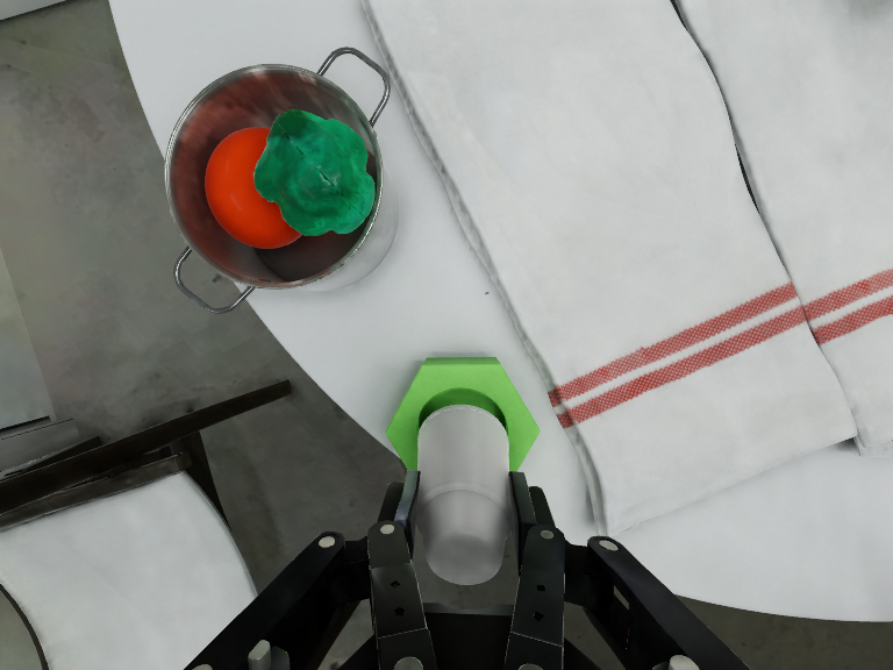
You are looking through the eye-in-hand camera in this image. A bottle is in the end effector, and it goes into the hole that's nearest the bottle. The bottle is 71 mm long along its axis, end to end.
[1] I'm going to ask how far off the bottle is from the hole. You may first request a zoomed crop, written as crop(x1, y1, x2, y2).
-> crop(380, 380, 620, 620)
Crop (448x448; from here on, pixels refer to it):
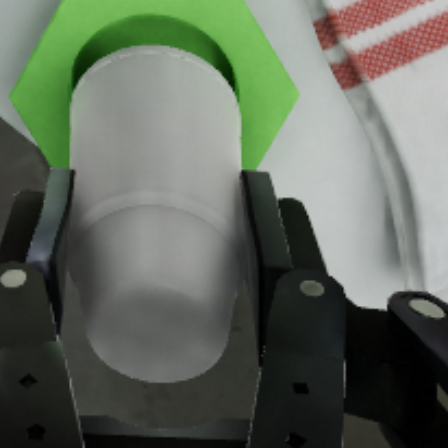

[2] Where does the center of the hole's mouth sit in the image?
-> (153, 96)

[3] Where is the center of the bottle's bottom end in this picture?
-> (155, 118)

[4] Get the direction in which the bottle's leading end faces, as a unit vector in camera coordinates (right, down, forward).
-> [0.03, -0.32, 0.95]

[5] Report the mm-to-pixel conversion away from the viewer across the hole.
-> 3.6

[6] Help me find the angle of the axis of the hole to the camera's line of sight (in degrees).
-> 16

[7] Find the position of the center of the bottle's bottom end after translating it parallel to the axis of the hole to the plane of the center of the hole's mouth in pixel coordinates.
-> (154, 109)

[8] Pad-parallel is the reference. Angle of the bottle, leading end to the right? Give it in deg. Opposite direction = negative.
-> 0

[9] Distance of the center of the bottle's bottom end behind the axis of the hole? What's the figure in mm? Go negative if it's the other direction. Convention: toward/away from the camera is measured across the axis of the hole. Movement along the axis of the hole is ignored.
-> 3.7

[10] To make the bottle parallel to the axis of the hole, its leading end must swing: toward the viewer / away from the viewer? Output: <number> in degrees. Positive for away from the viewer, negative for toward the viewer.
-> 15

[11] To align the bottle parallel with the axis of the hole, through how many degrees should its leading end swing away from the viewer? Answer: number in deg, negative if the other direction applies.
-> 15

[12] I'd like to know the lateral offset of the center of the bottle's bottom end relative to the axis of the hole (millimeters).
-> 3.7
